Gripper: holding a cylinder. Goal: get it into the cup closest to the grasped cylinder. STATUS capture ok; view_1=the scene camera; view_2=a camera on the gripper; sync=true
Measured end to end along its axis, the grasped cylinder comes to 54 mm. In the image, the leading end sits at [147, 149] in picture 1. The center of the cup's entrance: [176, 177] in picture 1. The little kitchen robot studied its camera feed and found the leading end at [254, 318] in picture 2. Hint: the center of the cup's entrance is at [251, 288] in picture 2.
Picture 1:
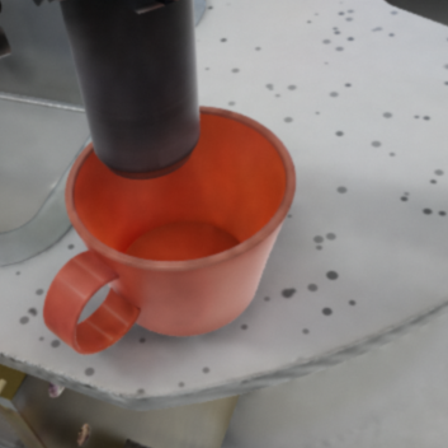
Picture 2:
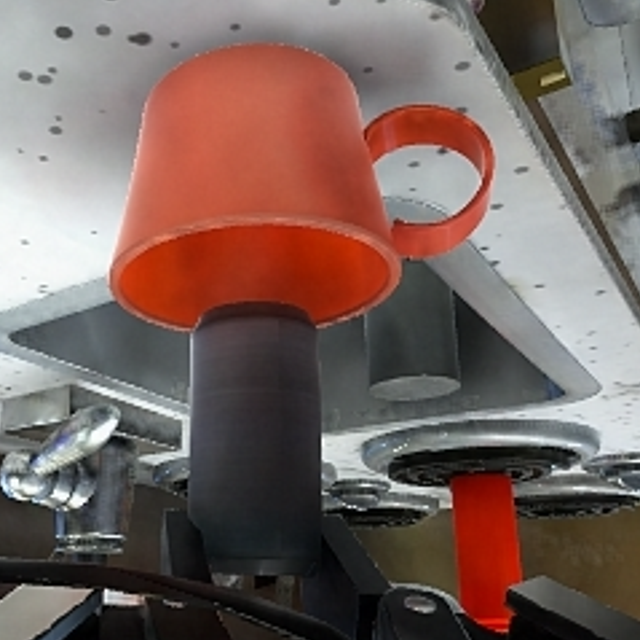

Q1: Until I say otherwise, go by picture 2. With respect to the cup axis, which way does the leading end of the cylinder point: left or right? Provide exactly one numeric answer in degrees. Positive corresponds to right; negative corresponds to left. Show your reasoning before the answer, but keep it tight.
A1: Leading end at [254, 318]
50 mm back along its center line: [254, 554]
If it were straight, that would be at [258, 553]
The difference has a component of 3.3 px left
At about 5.0 px/mm, that's 3.3 / 5.0 = 0.7 mm
Its rear end leans asin(0.7 / 50) = 1° that way, so its leading end points right
So: 1
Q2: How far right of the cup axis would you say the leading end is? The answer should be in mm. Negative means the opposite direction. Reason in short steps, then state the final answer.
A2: Leading end at [254, 318], cup at [251, 288]
Gap along the axis ≈ 2.2 mm
Pushed straight in, it lands at [253, 309]
Its miss has a component of 2.5 px right
Scale that way ≈ 4.81 px/mm
Offset = 2.5 / 4.81 = 0.5 mm
So: 0.5
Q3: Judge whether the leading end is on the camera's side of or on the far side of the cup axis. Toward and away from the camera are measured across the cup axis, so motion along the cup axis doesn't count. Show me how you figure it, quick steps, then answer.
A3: Picture 2: leading end at [254, 318], cup at [251, 288]
Picture 1: leading end at [147, 149], cup at [176, 177]
Let g be the gap along the axis, d the offset away from picture 2's camera, and s the offset to the right in picture 2
s ≈ 0.5 mm
In picture 2 it looks 6.5 mm out along the axis: 0.92 g + 0.39 d = 6.5
In picture 1 it looks -6.9 mm across the axis (right is positive): -0.57 d - 0.82 s = -6.9
Solving: g = 2.2 mm, d = 11.4 mm
So: Far side
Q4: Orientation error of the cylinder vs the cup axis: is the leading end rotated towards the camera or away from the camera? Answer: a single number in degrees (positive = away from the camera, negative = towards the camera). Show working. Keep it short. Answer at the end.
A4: If it were straight, the cylinder would be seen about 69° from end-on
It's seen about 72° from end-on
Its rear end leans 72 - 69 = 3° away from the camera, so its leading end points towards the camera
So: -3
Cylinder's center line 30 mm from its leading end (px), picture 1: [131, 34]
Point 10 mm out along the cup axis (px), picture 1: [174, 145]
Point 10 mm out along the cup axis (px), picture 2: [251, 335]
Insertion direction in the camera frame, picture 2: [0.02, -0.97, 0.25]
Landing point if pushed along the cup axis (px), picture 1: [148, 156]
